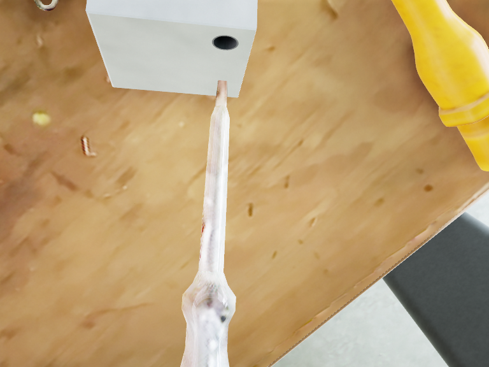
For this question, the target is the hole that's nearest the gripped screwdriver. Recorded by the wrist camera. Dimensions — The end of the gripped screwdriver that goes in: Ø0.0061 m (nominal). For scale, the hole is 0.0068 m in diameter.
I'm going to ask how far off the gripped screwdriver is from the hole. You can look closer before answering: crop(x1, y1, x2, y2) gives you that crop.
crop(150, 0, 330, 180)
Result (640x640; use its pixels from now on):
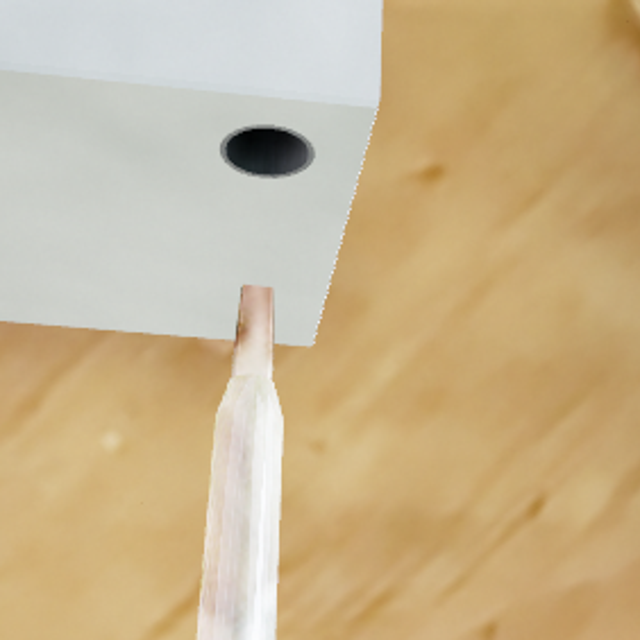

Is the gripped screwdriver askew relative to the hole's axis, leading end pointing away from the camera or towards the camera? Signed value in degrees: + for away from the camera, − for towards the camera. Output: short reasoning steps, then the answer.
If it were straight, the gripped screwdriver would be seen about 63° from end-on
It's seen about 63° from end-on
Its rear end leans 63 - 63 = 0°
Answer: 0

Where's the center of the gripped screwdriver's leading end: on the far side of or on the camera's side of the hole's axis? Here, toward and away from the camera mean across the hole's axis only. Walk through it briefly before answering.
Leading end at [257, 287], hole at [267, 152]
Gap along the axis ≈ 9.0 mm
Pushed straight in, it lands at [262, 188]
Its miss has a component of 36.3 px away from the camera
Scale that way ≈ 6.6 px/mm
Offset = 36.3 / 6.6 = 5.5 mm
Answer: far side

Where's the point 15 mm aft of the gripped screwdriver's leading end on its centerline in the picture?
[247, 459]

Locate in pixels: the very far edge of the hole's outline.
[266, 175]

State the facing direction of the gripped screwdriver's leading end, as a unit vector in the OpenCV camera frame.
[0.04, -0.97, 0.24]

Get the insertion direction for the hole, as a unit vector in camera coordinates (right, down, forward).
[0.03, -0.97, 0.24]

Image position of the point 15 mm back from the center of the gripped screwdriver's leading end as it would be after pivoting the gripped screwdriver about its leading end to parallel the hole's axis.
[249, 459]
